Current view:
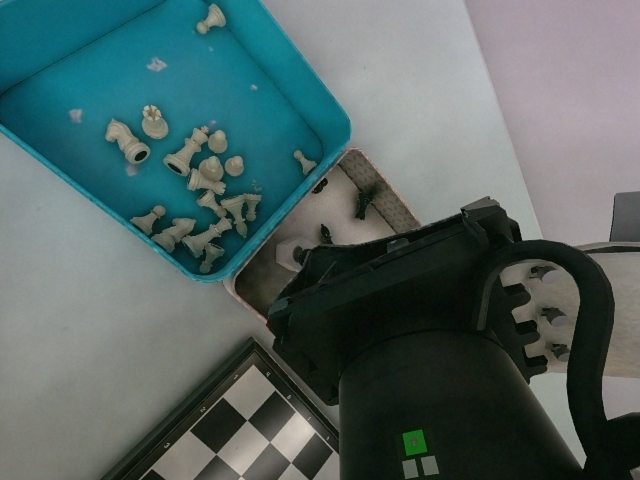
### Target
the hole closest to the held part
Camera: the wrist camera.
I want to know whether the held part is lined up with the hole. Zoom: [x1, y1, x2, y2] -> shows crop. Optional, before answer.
[250, 200, 350, 300]
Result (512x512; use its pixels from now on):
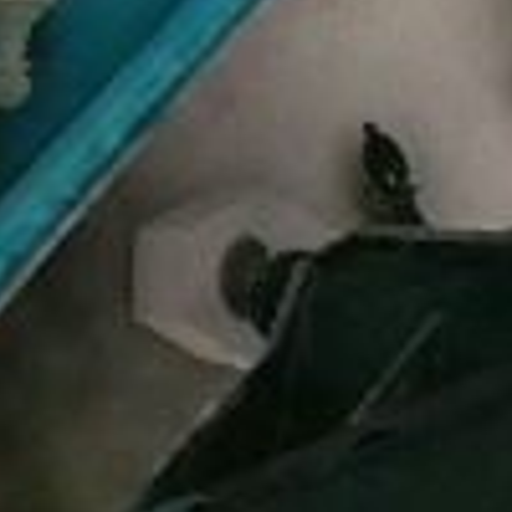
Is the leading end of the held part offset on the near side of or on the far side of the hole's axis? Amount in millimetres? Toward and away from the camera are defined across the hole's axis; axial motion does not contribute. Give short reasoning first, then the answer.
Leading end at [291, 299], hole at [263, 277]
Gap along the axis ≈ 22.8 mm
Pushed straight in, it lands at [237, 295]
Its miss has a component of 25.0 px to the near side
Scale that way ≈ 5.4 px/mm
Offset = 25.0 / 5.4 = 4.6 mm
Answer: Near side, 4.6 mm
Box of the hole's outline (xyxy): [217, 228, 308, 325]
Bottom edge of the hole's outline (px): [260, 326]
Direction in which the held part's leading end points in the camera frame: [-0.50, 0.04, 0.86]
